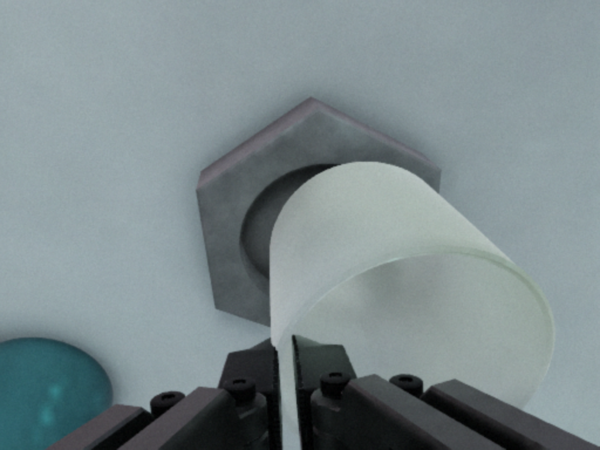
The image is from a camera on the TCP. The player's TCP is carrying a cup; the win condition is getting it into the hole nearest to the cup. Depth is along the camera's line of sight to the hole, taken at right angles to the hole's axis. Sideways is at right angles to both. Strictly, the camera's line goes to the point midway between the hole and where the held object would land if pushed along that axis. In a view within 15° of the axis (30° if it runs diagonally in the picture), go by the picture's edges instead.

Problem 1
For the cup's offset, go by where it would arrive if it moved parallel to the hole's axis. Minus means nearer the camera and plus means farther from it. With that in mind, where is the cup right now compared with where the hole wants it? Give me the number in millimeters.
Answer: -4.6 mm
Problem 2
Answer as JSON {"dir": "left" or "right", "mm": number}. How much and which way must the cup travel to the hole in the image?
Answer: {"dir": "left", "mm": 14.6}
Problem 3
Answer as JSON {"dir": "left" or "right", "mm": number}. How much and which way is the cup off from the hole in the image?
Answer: {"dir": "right", "mm": 14.6}
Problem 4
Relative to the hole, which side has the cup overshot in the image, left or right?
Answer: Right
